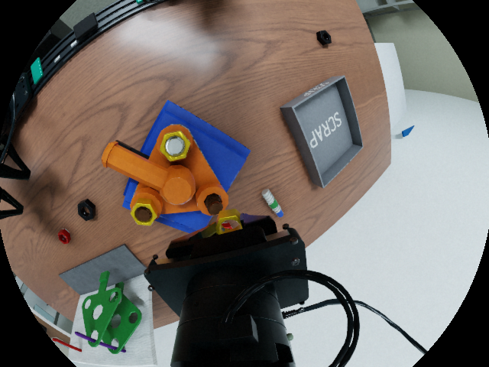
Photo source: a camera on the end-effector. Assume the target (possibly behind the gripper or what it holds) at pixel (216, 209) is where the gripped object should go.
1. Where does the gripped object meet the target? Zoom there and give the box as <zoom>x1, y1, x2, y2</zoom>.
<zoom>170, 170, 270, 270</zoom>
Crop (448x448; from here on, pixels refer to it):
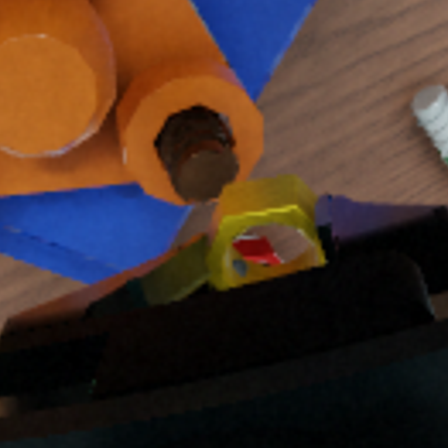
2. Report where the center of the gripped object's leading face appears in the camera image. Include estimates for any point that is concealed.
(270, 228)
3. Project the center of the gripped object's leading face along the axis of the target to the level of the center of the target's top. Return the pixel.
(243, 179)
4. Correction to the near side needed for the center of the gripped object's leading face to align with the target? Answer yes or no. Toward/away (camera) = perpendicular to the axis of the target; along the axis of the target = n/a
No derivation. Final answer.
Yes
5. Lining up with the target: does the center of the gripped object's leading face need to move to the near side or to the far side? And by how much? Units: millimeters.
Near side, 5.8 mm
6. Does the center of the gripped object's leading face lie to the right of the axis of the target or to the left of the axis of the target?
Right
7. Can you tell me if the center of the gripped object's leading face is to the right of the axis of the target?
Yes
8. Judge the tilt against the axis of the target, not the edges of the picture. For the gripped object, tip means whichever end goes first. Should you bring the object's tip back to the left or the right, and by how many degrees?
The left, 15°
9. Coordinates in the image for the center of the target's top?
(207, 176)
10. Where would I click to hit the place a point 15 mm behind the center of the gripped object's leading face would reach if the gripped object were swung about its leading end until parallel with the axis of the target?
(289, 261)
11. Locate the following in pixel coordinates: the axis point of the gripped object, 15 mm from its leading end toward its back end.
(271, 262)
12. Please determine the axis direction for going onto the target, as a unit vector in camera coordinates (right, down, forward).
[-0.36, -0.34, 0.87]
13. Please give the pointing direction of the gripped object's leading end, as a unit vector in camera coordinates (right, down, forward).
[-0.09, -0.34, 0.94]
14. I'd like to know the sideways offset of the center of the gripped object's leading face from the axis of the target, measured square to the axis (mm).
10.4 mm
